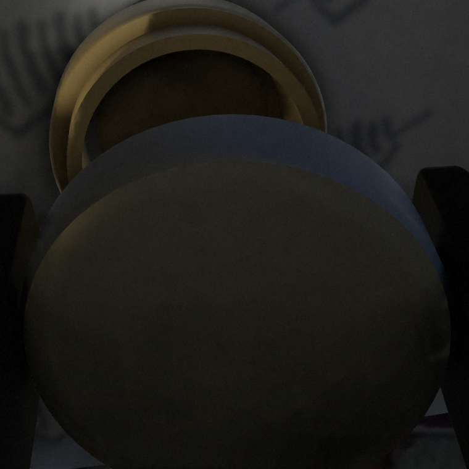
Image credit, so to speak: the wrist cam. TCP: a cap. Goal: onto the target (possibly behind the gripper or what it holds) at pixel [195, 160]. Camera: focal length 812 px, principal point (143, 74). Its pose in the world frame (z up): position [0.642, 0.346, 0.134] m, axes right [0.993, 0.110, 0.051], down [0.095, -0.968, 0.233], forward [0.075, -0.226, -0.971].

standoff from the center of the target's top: 27.2 mm
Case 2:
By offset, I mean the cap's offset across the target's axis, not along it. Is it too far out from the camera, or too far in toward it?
Too far out from the camera, 3.9 mm.
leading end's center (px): (229, 291)
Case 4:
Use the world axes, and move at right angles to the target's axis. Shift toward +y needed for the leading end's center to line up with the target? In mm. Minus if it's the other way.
4.0
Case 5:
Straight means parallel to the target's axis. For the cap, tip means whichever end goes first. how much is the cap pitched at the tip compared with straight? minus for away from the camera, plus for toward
+6°
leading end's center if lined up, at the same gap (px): (227, 254)
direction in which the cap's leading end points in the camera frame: [0.06, -0.38, 0.92]
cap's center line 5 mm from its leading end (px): (231, 325)
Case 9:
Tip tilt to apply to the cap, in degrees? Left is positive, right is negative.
+9°
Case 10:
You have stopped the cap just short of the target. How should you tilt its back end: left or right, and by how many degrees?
Right, 9°
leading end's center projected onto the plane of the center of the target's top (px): (197, 189)
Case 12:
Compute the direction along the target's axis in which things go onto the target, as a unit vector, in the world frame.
[0.00, 0.00, -1.00]
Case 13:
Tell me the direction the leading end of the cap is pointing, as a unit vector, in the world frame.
[0.09, 0.16, -0.98]
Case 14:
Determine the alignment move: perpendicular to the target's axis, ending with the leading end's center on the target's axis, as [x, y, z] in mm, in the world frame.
[-0.8, 4.0, 0.0]
